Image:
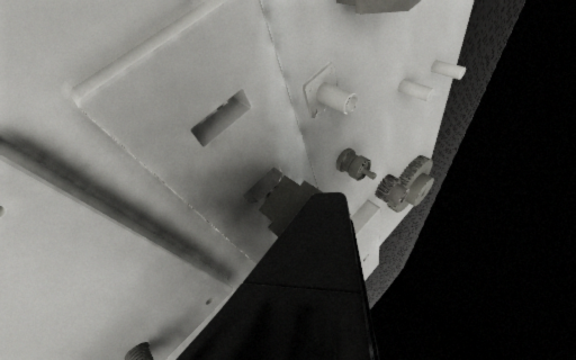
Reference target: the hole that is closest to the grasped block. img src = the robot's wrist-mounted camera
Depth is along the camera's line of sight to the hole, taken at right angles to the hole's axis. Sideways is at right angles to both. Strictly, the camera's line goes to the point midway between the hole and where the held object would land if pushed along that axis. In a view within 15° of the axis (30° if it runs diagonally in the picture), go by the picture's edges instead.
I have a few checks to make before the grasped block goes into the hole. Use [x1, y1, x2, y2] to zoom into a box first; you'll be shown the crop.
[220, 120, 340, 240]
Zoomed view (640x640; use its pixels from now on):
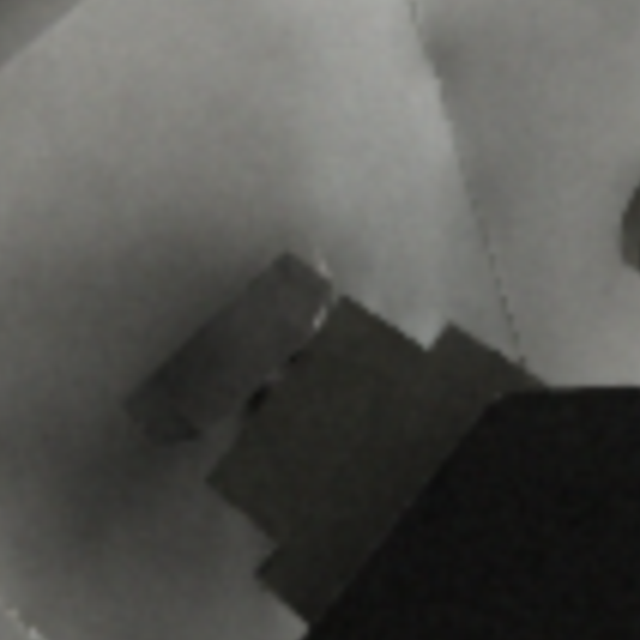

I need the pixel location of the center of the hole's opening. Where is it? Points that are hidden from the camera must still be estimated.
x=238, y=352

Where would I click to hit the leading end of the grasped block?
x=302, y=407

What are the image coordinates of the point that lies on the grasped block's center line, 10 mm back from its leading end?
x=394, y=477

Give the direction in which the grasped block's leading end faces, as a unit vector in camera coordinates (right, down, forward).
[-0.65, -0.44, 0.62]

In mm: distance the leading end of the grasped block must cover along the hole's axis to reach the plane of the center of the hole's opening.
7.9 mm

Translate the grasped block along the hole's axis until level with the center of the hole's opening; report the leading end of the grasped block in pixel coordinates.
x=235, y=351

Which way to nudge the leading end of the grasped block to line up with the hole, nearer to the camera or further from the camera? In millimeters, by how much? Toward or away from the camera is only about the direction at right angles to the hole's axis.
further, 0.4 mm

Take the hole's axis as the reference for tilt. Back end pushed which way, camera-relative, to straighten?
Away from the camera.

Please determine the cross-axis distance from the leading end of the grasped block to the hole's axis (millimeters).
0.4 mm
